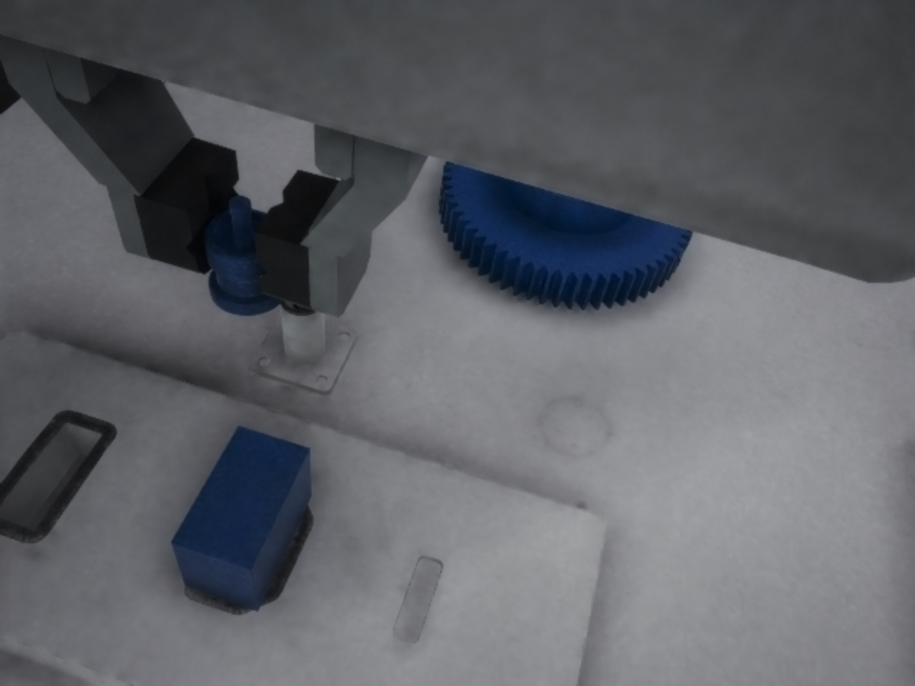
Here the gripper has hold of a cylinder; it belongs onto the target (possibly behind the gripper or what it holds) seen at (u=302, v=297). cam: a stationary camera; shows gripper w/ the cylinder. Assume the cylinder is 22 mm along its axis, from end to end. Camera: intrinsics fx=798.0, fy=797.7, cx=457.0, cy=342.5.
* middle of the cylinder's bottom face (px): [249, 289]
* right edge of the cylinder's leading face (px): [288, 287]
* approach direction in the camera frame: [-0.12, 0.64, 0.76]
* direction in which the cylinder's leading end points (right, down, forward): [-0.12, 0.63, 0.76]
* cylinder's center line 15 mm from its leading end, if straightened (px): [242, 231]
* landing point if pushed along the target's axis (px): [249, 290]
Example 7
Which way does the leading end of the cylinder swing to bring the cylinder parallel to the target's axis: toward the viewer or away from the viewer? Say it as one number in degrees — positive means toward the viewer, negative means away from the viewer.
0
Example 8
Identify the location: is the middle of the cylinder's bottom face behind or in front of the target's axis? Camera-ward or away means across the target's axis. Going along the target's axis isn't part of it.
behind
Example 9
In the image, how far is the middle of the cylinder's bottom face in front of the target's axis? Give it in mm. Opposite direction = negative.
-2.8
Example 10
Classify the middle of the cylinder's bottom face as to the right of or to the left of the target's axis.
left
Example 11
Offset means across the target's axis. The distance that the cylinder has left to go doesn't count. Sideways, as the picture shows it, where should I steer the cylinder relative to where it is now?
Further right
